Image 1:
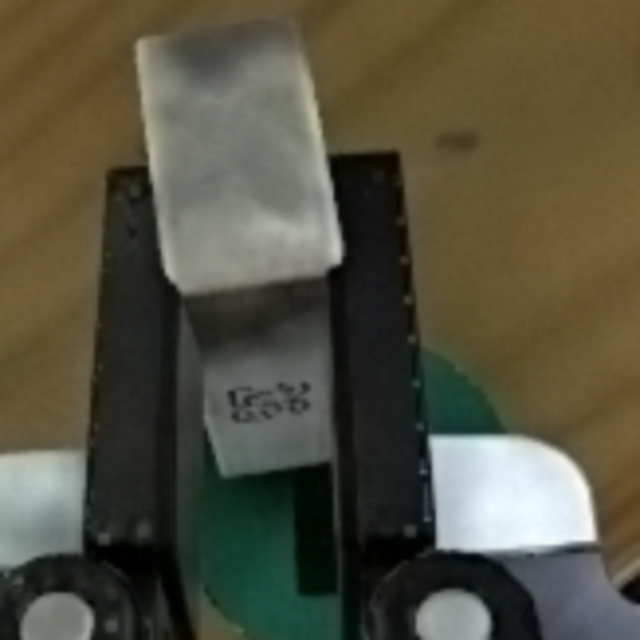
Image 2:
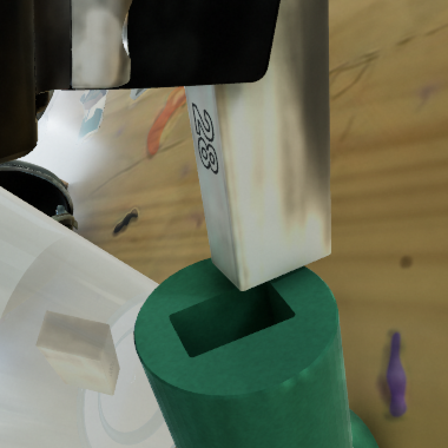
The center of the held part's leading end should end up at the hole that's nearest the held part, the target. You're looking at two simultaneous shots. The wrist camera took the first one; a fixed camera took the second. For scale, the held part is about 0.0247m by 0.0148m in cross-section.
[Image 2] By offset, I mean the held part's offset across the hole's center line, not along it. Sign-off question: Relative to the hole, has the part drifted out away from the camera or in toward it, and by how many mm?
Out away from the camera, 16 mm
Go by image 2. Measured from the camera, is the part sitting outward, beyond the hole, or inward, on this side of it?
Outward
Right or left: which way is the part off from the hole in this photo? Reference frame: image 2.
It's off to the right.
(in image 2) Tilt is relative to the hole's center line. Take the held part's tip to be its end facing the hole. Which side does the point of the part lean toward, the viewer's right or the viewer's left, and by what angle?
The viewer's left, 5°
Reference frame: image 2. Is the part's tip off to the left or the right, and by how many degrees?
The left, 5°
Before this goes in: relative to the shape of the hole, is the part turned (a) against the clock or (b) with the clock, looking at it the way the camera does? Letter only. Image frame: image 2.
a
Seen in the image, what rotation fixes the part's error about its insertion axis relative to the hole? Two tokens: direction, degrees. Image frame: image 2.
clockwise 7
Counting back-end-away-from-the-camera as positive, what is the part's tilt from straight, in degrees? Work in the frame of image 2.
2 degrees
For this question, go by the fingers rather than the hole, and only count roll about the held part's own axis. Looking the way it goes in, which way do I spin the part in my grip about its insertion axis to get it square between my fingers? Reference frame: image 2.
Clockwise
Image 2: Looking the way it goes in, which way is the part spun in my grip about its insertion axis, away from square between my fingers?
Counterclockwise
